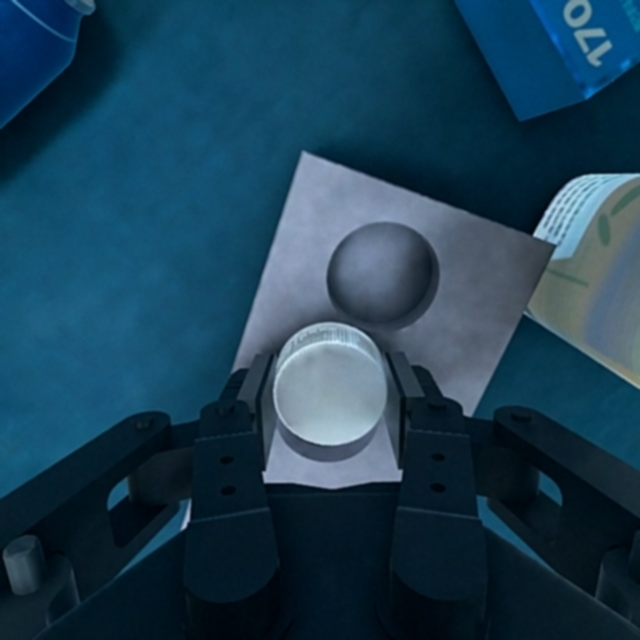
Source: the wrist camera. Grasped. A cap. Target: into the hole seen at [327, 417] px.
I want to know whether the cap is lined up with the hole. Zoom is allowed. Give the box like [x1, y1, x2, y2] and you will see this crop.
[130, 180, 460, 510]
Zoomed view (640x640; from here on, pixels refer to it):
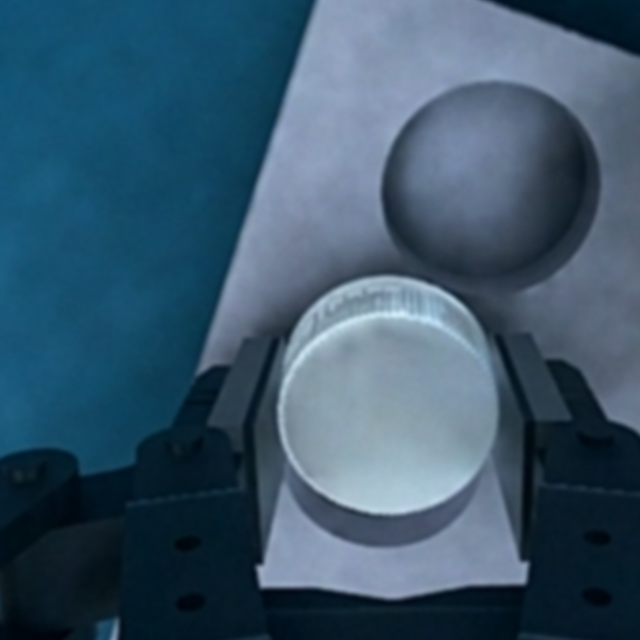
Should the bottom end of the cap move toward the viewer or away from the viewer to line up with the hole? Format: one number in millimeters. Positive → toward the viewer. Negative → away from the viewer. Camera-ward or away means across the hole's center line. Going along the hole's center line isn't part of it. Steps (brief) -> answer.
Leading end at (387, 375), hole at (383, 461)
Gap along the axis ≈ 4.9 mm
Pushed straight in, it lands at (387, 364)
Its miss has a component of 96.1 px toward the viewer
Scale that way ≈ 4.93 px/mm
Offset = 96.1 / 4.93 = 19.5 mm
Answer: -19.5
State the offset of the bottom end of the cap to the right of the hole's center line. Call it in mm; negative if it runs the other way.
1.3
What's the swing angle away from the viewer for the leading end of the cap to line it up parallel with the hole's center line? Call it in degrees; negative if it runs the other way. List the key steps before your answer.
If it were straight, the cap would be seen about 23° from end-on
It's seen about 23° from end-on
Its back end leans 23 - 23 = 0°
Answer: 0
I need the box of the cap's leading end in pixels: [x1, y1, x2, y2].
[284, 276, 491, 468]
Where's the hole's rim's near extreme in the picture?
(380, 368)
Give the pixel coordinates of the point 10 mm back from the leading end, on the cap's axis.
(388, 398)
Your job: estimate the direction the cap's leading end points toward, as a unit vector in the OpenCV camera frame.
[0.02, -0.28, 0.96]
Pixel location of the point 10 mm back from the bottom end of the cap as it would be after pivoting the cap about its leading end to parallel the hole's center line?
(388, 399)
